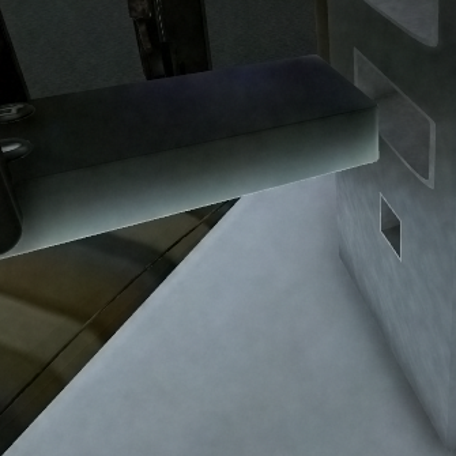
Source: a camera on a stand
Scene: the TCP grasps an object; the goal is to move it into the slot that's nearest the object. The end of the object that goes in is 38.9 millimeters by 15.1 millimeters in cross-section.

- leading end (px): (346, 104)
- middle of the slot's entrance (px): (389, 113)
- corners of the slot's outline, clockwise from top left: (356, 52), (430, 121), (428, 187), (358, 107)
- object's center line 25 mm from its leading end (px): (244, 125)
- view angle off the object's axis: 69°
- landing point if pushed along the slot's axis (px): (380, 96)
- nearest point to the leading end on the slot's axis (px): (354, 122)
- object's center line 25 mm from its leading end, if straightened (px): (244, 128)
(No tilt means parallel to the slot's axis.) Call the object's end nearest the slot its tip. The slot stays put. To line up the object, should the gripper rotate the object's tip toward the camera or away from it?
Rotate the tip 3° toward the camera.
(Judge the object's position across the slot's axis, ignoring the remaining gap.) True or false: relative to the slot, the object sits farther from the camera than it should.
True
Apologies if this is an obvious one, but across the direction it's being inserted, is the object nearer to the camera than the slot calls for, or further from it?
further
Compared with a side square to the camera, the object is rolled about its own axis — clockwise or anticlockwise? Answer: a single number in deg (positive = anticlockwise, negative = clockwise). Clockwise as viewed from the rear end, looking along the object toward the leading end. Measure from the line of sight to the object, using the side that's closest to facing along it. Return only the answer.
-26
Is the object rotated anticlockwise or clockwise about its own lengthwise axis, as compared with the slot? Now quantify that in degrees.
4° anticlockwise
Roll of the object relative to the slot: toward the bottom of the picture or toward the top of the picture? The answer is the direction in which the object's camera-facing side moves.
up
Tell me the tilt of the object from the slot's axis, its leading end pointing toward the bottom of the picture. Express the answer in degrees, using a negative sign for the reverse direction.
1
